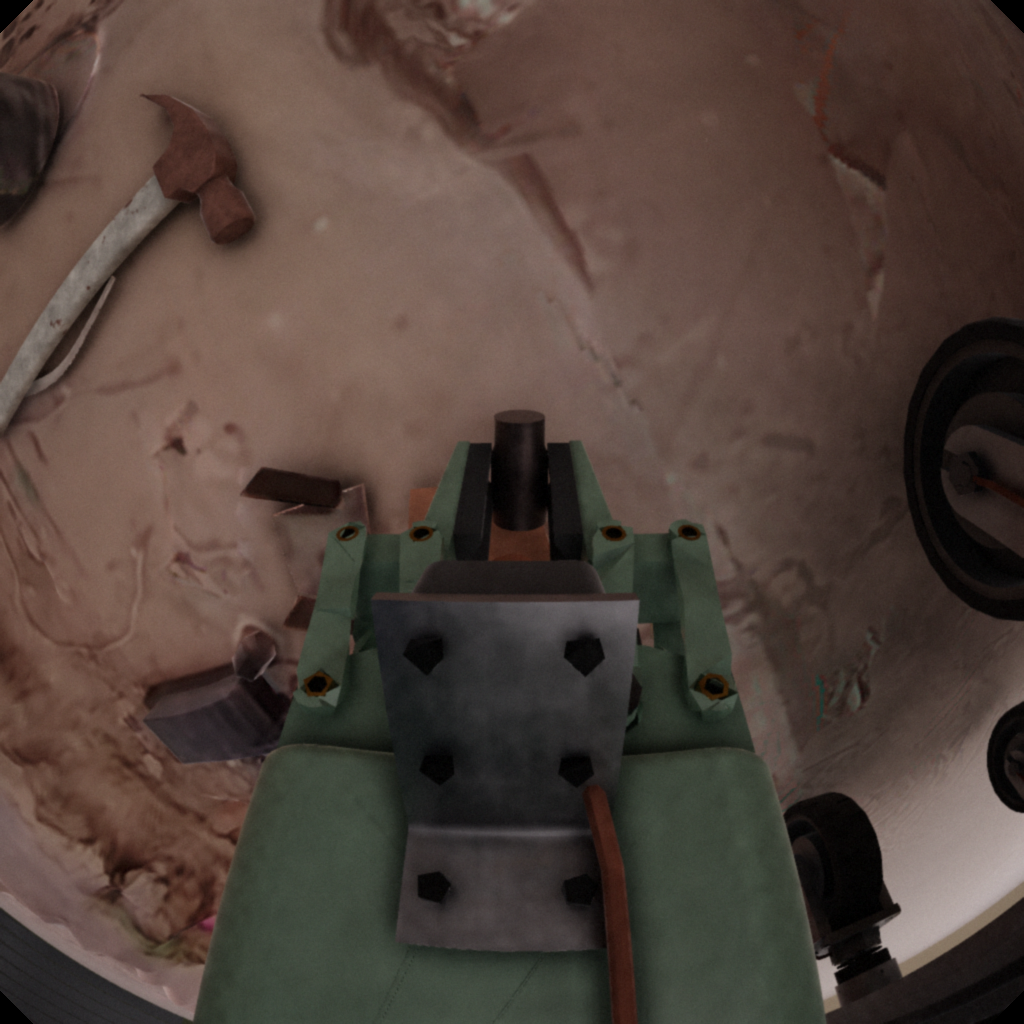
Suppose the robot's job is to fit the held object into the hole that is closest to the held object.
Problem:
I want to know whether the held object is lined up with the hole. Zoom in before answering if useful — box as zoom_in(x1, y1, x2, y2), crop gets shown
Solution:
zoom_in(370, 340, 640, 610)
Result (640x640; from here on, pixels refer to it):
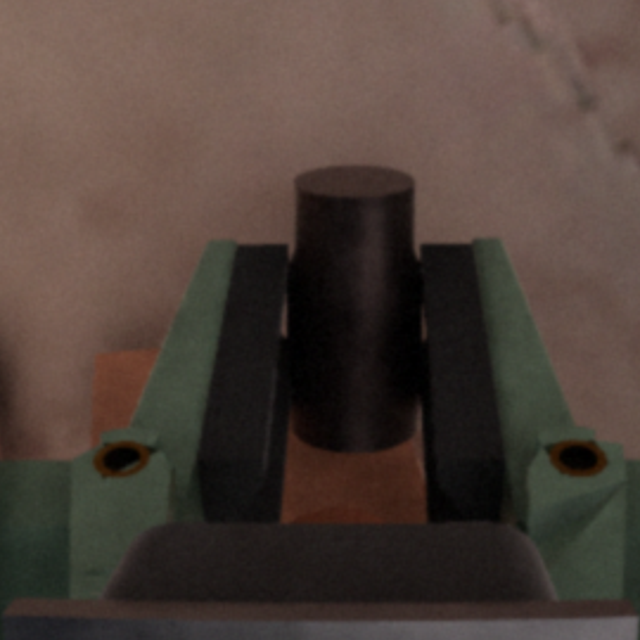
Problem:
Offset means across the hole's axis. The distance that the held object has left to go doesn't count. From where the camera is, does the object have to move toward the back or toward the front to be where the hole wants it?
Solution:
front
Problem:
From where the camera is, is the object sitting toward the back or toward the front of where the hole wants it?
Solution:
back
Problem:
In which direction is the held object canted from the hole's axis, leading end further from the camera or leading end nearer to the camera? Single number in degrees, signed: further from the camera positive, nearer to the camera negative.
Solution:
-11
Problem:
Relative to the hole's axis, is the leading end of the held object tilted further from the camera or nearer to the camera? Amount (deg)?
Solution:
Nearer, 11 degrees
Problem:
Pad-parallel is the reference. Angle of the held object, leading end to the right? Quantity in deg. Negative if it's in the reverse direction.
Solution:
-1
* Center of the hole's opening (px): (338, 550)
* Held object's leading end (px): (354, 421)
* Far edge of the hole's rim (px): (340, 507)
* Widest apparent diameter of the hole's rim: 128 px
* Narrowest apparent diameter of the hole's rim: 90 px
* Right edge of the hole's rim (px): (403, 551)
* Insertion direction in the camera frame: [-0.01, 0.79, 0.61]
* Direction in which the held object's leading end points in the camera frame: [0.01, 0.89, 0.45]
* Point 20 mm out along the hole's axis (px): (340, 458)
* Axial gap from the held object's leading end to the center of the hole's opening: 26 mm
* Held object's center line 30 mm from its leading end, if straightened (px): (358, 250)
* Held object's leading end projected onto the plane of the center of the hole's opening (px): (351, 542)
